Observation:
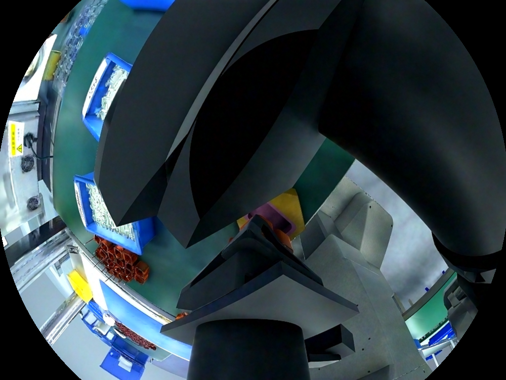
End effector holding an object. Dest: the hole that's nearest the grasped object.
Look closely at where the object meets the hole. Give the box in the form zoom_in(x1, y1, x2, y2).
zoom_in(230, 180, 340, 290)
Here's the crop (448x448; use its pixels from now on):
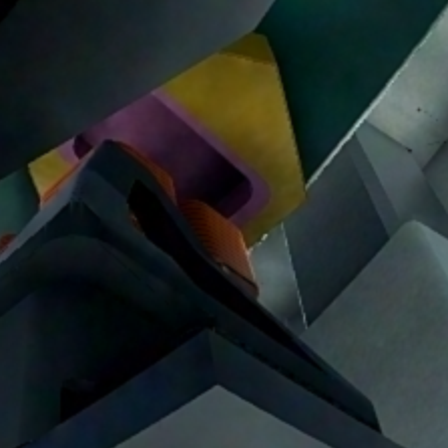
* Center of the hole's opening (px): (164, 169)
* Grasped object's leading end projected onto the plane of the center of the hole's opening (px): (148, 162)
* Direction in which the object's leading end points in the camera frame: [-0.05, -0.44, 0.90]
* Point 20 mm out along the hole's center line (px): (163, 204)

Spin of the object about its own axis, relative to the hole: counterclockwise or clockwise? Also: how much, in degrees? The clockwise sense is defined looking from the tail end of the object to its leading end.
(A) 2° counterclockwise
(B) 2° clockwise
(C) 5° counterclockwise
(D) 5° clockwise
B

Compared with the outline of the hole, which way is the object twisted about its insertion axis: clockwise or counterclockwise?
It's twisted clockwise.

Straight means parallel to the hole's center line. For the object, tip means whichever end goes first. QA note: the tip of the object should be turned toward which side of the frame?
Right

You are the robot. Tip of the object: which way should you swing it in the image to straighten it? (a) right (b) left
a

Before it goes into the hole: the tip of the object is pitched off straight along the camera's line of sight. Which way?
Toward the lens

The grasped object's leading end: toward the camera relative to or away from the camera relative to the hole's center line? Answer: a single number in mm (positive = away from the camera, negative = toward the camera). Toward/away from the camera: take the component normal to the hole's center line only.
-2

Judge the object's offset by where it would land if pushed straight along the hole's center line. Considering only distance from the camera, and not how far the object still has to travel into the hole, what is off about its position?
It is too close to the camera

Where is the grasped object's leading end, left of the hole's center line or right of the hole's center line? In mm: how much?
Left, 5 mm
